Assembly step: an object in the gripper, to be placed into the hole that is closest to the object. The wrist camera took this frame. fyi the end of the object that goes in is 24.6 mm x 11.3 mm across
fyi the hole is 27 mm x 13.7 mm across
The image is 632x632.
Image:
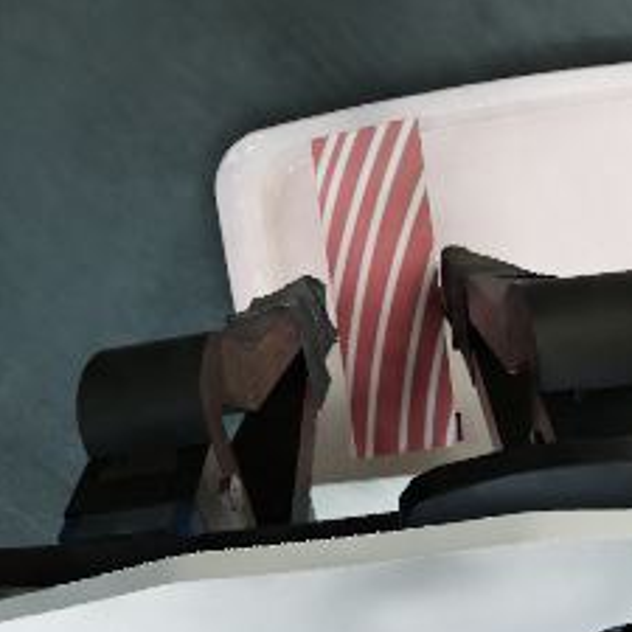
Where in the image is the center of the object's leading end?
x=407, y=445
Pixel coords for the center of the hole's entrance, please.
x=412, y=432
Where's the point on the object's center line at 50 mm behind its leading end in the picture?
x=377, y=240
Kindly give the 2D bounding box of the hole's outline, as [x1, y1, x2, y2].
[362, 411, 466, 453]
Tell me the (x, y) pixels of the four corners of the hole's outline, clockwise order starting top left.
x=362, y=423, x=460, y=411, x=466, y=440, x=362, y=453
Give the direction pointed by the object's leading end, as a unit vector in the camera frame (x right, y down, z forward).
[0.14, 0.97, 0.20]
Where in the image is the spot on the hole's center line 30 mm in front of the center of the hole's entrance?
x=399, y=331
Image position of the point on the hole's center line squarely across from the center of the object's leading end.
x=410, y=412
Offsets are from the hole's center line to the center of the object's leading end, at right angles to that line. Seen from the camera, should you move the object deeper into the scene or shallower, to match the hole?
Deeper
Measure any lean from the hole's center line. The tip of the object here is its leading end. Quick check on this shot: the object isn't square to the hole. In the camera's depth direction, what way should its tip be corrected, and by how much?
Away from the camera, 17°
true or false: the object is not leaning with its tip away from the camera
true
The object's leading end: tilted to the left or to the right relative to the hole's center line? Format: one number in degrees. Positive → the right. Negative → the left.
1
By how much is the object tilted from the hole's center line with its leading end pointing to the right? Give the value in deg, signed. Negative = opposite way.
1
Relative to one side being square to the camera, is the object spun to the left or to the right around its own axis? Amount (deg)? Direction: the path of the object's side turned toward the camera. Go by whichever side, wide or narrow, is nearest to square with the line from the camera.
left, 1°
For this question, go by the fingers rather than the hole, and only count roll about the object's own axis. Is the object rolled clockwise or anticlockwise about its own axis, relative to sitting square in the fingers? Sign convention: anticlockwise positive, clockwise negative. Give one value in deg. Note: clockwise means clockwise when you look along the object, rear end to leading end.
1
